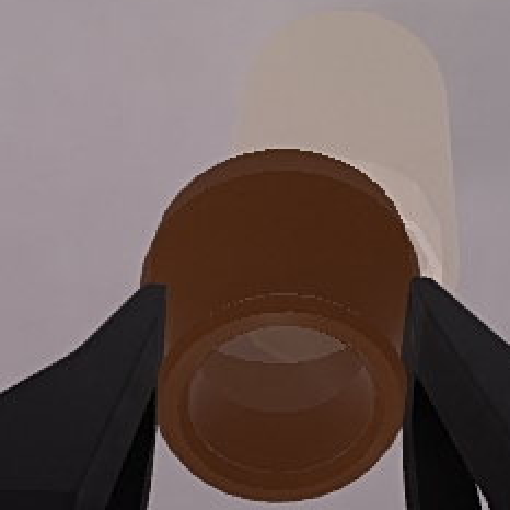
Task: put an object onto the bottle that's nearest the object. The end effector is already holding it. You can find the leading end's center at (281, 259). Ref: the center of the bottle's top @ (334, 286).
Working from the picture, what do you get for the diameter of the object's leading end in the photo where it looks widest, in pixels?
257 px

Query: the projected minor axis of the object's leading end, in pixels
213 px

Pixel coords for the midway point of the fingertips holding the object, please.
(285, 319)

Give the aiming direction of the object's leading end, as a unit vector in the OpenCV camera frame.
[-0.08, -0.41, 0.91]

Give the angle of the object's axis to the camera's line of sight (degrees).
35°

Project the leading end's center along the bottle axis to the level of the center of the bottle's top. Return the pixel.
(285, 221)

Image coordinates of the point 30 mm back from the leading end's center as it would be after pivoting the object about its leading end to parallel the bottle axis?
(267, 388)

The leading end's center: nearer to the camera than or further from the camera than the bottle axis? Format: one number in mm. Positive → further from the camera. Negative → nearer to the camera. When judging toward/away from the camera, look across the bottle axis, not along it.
-11

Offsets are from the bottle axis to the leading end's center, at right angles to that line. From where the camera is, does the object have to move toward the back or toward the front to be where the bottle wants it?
back

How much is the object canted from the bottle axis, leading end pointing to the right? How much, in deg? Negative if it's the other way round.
-4

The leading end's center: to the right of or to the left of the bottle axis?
left
